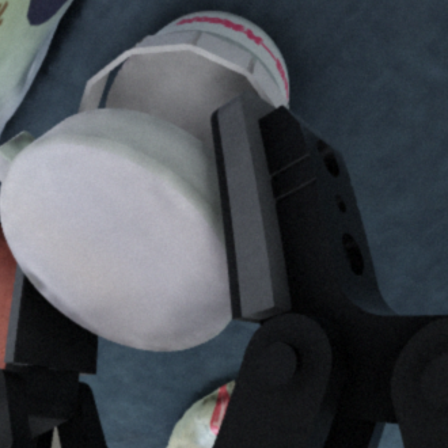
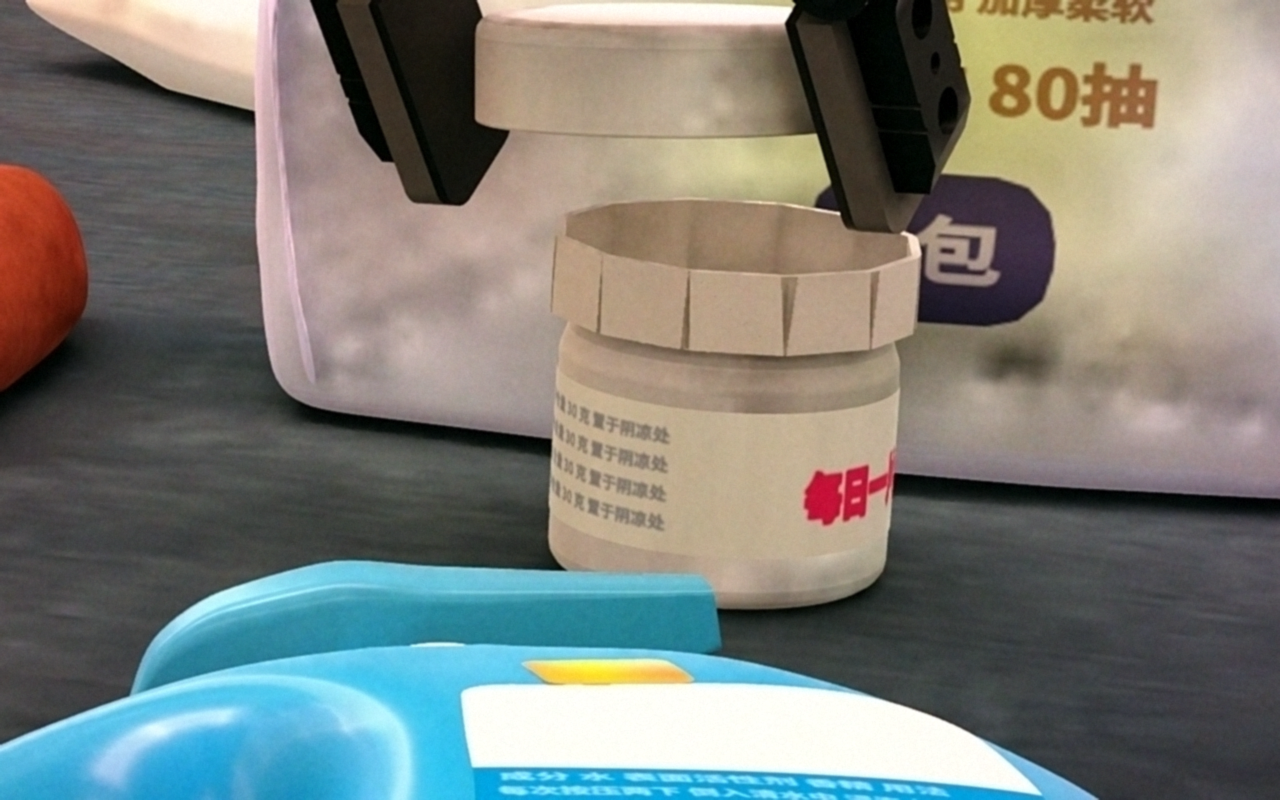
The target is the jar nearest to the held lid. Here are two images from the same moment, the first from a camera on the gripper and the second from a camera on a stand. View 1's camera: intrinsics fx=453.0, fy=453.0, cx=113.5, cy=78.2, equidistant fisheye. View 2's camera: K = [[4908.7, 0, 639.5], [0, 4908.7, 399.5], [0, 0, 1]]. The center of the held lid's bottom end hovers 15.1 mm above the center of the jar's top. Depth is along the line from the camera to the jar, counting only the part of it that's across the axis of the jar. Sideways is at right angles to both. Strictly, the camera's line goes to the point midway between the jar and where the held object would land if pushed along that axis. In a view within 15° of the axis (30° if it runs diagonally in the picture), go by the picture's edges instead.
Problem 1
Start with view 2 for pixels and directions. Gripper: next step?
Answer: Swing the held lid's back end 3° to the right and 6° toward the viewer, pivoting on its leading end. Move the held lid 10 mm to the right. Then push it straight on.

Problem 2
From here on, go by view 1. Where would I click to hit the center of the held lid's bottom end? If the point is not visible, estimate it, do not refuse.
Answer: [136, 222]

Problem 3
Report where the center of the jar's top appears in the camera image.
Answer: [175, 153]

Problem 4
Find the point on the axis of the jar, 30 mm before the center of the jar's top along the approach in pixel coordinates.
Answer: [128, 235]

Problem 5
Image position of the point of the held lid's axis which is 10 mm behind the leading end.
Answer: [113, 251]

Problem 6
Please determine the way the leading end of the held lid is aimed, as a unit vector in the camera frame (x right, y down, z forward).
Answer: [0.48, -0.34, 0.81]

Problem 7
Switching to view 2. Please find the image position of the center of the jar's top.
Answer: [737, 235]

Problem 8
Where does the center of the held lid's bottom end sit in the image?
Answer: [668, 122]

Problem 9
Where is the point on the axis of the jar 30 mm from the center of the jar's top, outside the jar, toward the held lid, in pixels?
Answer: [751, 18]

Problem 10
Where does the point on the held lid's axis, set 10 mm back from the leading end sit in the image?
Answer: [669, 48]

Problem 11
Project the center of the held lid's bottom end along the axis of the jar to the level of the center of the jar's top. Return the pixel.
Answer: [662, 230]

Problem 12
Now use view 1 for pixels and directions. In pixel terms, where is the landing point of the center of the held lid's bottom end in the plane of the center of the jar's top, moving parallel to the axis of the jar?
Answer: [157, 184]
